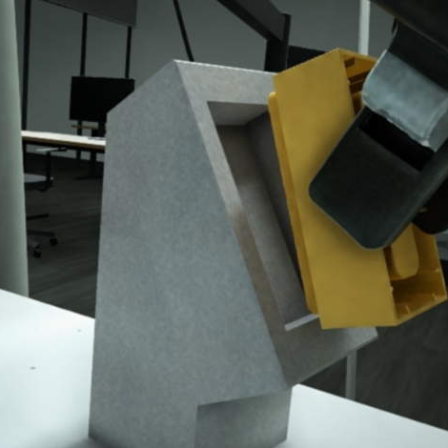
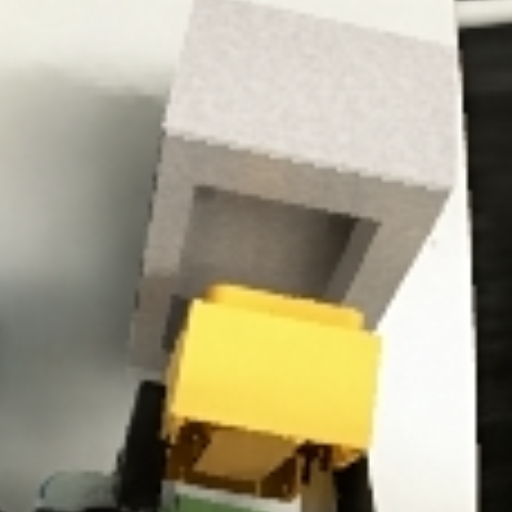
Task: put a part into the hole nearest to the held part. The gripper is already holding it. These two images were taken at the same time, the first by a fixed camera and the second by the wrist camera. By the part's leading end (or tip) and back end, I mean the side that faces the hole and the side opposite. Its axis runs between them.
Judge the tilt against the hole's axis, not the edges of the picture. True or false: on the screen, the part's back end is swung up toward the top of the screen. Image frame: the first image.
False
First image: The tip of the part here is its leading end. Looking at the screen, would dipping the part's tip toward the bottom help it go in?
Yes
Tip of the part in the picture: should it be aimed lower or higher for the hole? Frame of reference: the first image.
lower
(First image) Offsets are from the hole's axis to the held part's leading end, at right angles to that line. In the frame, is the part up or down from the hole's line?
It's down from the line in the frame.
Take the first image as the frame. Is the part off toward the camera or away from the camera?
away from the camera
